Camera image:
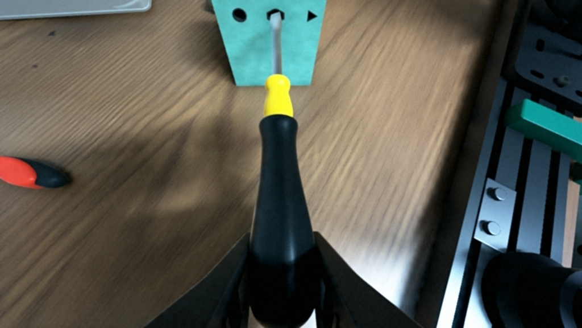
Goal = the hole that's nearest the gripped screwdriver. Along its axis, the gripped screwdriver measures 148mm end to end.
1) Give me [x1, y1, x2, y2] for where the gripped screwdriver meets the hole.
[220, 0, 320, 100]
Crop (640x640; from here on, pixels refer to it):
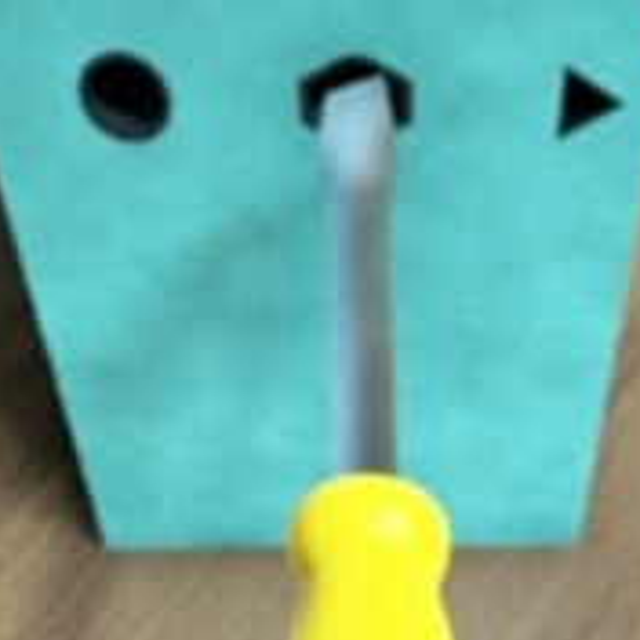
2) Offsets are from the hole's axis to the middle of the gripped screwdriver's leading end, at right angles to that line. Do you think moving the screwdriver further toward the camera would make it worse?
Yes
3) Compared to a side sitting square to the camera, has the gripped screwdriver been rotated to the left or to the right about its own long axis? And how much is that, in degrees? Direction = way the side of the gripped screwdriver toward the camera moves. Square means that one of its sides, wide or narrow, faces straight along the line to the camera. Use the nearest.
left, 19°
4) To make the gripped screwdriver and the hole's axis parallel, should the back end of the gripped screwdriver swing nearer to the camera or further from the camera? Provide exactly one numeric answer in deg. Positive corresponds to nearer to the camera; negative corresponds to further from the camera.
+2
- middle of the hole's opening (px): [356, 101]
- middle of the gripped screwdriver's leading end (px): [356, 88]
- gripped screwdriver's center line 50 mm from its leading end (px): [368, 572]
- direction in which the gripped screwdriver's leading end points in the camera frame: [-0.04, -0.95, 0.30]
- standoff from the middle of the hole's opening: 8 mm
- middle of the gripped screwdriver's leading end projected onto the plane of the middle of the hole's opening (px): [354, 21]
